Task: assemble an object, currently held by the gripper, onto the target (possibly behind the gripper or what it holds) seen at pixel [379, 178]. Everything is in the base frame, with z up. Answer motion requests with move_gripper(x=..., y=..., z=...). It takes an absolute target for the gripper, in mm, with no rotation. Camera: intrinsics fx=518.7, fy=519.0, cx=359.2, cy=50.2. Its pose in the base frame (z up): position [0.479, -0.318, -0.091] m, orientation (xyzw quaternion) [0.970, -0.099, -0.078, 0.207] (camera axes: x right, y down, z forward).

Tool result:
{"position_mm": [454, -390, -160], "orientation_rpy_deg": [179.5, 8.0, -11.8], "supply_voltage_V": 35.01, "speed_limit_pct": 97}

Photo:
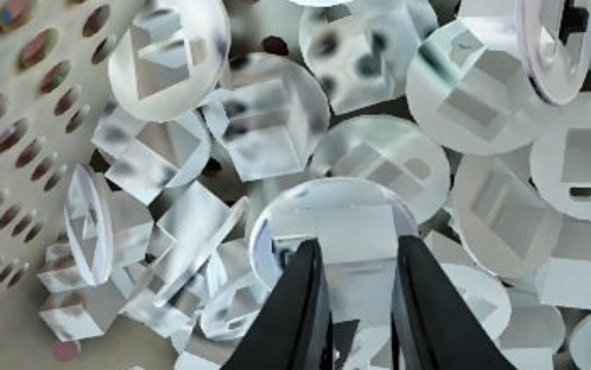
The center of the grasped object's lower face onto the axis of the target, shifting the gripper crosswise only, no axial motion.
move_gripper(x=461, y=-392, z=-160)
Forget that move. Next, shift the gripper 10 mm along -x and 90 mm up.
move_gripper(x=444, y=-390, z=-70)
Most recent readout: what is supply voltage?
35.01 V
